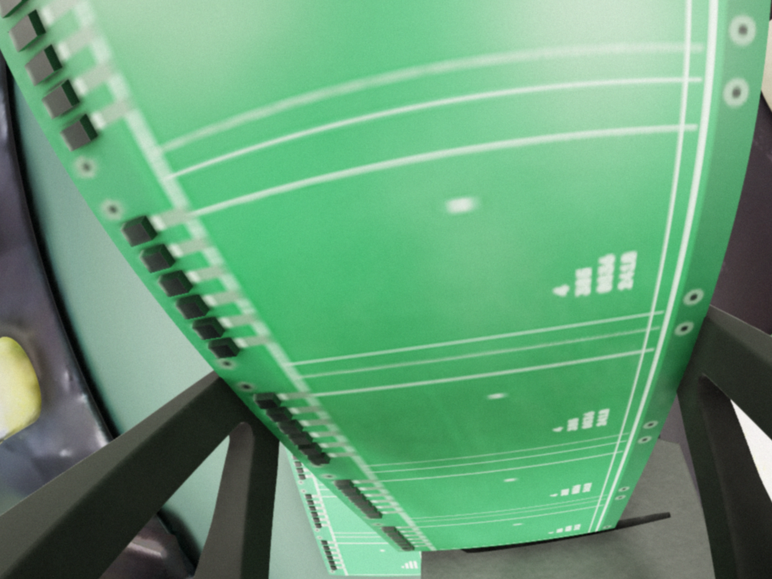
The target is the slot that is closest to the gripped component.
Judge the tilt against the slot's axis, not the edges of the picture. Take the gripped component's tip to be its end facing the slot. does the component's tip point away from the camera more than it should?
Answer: yes
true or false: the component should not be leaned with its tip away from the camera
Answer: true
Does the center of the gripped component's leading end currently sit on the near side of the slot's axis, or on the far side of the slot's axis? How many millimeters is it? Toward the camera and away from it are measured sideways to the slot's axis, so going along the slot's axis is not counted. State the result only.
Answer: 5.3 mm to the near side
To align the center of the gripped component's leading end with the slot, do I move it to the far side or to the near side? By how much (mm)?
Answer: 5.3 mm to the far side
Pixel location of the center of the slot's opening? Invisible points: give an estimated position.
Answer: (566, 532)
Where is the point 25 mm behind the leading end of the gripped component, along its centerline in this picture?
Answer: (500, 523)
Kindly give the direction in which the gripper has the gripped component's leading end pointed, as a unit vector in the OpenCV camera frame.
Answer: [0.18, 0.63, 0.76]
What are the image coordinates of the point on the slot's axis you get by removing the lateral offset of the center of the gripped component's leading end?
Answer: (566, 526)
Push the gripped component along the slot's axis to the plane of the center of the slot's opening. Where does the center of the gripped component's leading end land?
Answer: (506, 548)
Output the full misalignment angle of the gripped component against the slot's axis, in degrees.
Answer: 9
